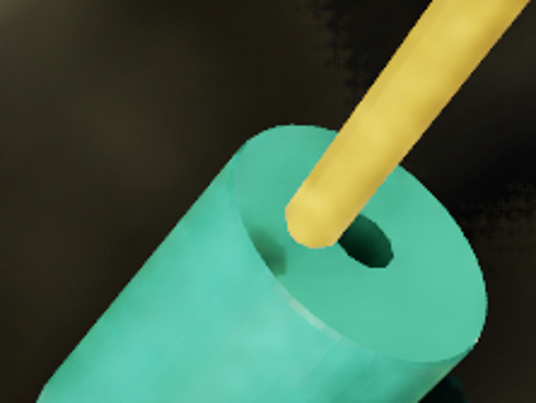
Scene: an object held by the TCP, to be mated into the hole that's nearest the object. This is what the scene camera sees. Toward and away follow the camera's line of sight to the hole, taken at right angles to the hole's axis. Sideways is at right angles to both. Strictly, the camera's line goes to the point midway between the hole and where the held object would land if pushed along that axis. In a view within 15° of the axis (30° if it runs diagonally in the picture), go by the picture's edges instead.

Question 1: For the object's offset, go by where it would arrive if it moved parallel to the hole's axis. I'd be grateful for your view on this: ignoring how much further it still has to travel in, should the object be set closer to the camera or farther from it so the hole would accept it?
farther
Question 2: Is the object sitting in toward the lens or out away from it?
in
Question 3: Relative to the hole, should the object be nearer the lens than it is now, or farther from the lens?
Farther
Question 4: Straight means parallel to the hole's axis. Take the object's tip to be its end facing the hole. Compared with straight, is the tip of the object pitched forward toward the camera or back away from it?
The tip is pitched back away from the camera.
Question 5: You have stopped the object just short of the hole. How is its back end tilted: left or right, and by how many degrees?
Left, 3°
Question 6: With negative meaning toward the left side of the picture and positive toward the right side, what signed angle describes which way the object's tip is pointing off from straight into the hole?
+3°
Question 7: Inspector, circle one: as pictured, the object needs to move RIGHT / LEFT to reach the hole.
Right
